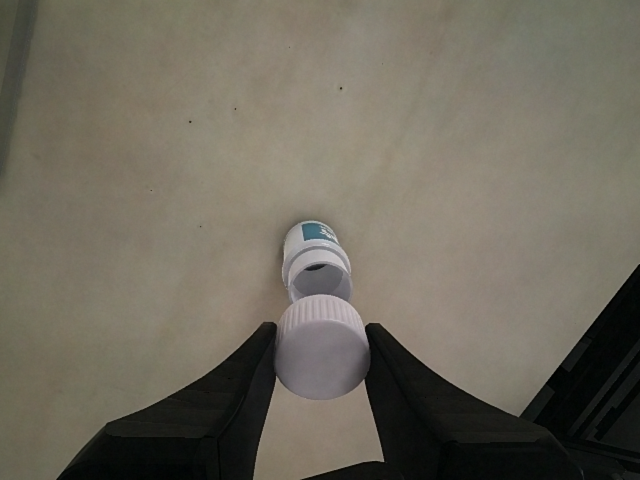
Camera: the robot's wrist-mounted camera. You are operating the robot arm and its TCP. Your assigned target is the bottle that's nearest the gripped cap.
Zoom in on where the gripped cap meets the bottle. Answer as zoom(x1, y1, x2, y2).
zoom(260, 190, 440, 370)
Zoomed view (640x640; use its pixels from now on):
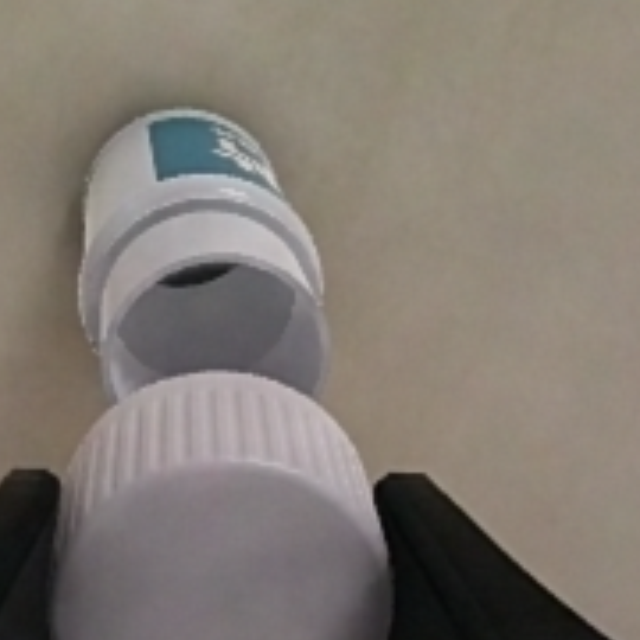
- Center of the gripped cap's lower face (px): (214, 507)
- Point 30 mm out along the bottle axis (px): (248, 493)
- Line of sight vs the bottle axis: 28 deg
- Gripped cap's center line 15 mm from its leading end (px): (220, 593)
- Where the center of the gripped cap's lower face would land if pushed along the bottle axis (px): (199, 420)
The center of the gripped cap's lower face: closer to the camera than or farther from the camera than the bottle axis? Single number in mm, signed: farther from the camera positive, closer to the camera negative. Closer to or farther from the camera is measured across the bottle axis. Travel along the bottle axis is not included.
8.2
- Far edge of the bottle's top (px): (237, 459)
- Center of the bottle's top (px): (217, 360)
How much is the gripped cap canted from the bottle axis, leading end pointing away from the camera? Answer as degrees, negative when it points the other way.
1
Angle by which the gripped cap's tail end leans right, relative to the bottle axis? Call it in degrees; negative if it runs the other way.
-4
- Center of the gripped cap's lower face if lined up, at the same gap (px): (236, 440)
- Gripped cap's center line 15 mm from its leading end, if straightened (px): (229, 594)
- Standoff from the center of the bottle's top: 19.6 mm
